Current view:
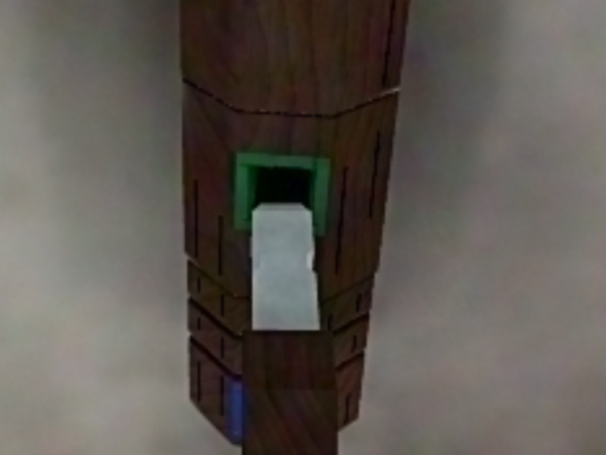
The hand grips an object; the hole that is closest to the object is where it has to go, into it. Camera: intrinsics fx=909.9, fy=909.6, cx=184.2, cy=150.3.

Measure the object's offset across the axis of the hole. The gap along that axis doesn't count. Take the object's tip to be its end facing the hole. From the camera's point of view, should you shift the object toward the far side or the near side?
The far side
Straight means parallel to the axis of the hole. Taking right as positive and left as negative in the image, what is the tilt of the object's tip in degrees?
-6°
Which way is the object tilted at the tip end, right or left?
Left
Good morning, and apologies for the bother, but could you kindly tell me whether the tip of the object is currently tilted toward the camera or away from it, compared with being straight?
Toward
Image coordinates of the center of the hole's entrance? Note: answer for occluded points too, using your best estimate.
[280, 194]
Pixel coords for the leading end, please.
[280, 216]
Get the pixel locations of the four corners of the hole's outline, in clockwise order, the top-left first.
[250, 166], [313, 170], [310, 222], [249, 218]
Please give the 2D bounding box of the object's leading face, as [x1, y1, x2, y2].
[256, 201, 305, 232]
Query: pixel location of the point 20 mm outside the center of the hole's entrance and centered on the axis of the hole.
[275, 246]
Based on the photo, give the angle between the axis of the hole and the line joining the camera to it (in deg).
33°
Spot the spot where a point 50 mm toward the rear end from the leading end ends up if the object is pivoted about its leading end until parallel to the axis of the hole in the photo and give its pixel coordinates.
[262, 388]
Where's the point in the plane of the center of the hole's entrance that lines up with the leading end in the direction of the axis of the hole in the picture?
[284, 177]
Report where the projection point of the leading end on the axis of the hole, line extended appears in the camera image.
[276, 234]
